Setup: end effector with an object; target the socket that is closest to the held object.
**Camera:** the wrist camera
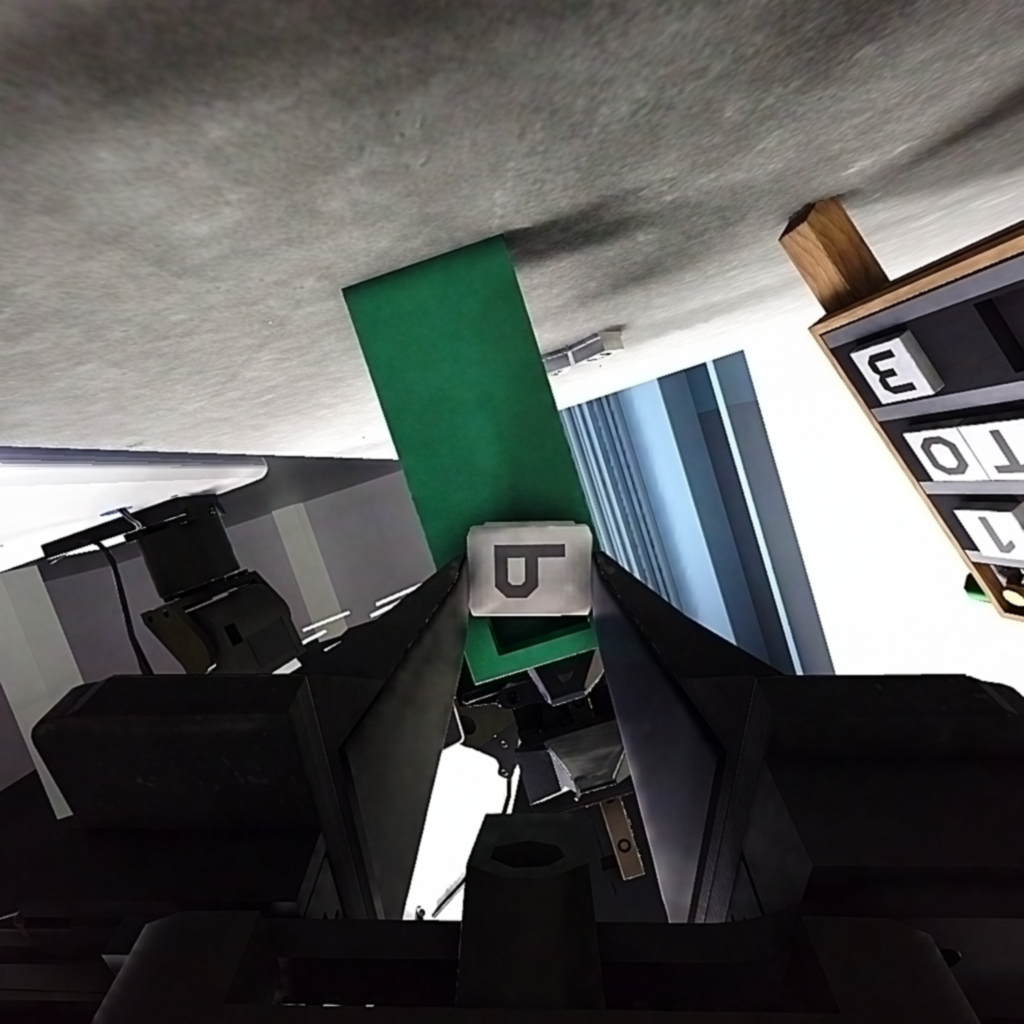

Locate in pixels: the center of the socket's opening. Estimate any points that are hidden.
(530, 598)

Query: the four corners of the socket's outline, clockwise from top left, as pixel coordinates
(469, 569), (563, 539), (591, 627), (498, 656)

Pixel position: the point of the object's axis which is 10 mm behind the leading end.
(529, 570)

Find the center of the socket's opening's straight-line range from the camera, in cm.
15.0 cm

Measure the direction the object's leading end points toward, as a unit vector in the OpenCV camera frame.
[0.03, -0.09, 1.00]

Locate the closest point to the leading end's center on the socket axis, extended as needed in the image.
(530, 602)

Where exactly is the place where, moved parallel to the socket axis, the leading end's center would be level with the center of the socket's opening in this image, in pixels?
(529, 560)

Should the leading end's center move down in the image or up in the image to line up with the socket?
down

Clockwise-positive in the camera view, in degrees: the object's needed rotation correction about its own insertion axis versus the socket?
-17°
